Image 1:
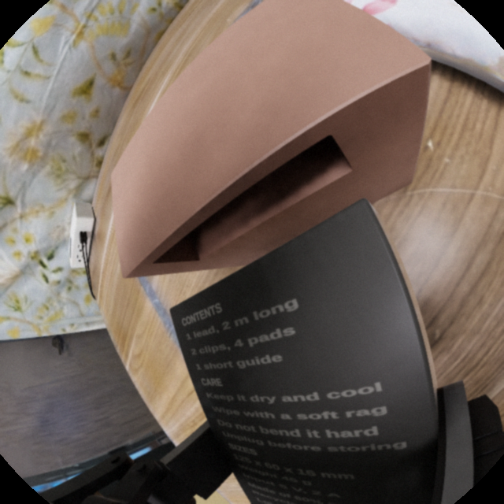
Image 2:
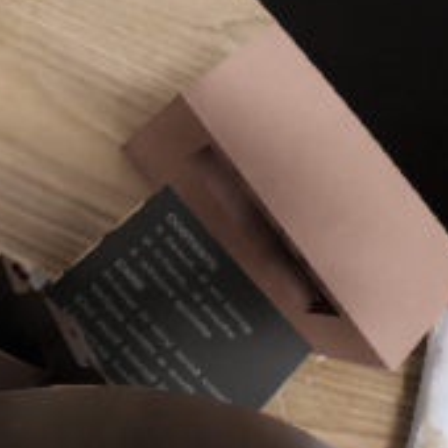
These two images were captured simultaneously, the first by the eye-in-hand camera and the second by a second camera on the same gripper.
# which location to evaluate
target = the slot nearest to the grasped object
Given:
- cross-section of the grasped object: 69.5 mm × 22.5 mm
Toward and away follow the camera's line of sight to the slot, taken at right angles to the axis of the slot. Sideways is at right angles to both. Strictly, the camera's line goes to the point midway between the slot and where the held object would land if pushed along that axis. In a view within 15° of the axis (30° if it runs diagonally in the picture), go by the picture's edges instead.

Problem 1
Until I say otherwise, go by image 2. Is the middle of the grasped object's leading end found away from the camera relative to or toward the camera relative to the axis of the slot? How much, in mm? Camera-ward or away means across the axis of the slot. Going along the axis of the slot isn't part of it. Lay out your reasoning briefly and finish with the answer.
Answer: Image 2: leading end at [229, 272], slot at [261, 236]
Image 1: leading end at [258, 271], slot at [240, 219]
Let g be the gap along the axis, d the offset away from image 2's camera, and s the offset downward in image 2
s ≈ 1.6 mm
In image 2 it looks 15.4 mm out along the axis: 0.93 g + 0.36 d = 15.4
In image 1 it looks -0.1 mm across the axis (right is positive): 0.75 d + 0.66 s = -0.1
Solving: g = 17.2 mm, d = -1.5 mm
Answer: toward, 1.5 mm
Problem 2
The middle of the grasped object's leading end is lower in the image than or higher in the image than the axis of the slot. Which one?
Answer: lower
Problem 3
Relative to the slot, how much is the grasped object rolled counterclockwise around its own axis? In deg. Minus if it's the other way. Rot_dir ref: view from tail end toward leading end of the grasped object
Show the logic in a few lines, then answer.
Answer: Across its leading end, its midline runs from [157, 190] to [297, 348]
Matched to the slot, that would run from [159, 189] to [294, 347]
So it's rolled about 3° counterclockwise
Answer: 3
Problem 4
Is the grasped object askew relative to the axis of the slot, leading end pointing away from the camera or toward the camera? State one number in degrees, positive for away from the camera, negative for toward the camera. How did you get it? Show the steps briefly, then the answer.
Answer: If it were straight, the grasped object would be seen about 73° from end-on
It's seen about 71° from end-on
Its tail end leans 73 - 71 = 2° toward the camera, so its leading end points away from the camera
Answer: 2
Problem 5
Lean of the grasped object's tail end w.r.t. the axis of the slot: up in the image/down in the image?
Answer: down
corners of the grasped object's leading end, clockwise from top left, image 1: [168, 308], [364, 195], [381, 216], [215, 300]
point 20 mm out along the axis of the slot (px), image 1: [262, 281]
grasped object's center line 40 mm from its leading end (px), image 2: [140, 360]
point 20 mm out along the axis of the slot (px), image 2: [218, 275]
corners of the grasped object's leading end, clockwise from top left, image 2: [148, 197], [168, 182], [314, 348], [281, 347]
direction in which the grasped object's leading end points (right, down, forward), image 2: [0.67, -0.58, 0.46]
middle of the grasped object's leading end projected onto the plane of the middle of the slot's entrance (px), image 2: [266, 238]
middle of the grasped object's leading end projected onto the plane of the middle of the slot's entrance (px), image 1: [238, 217]
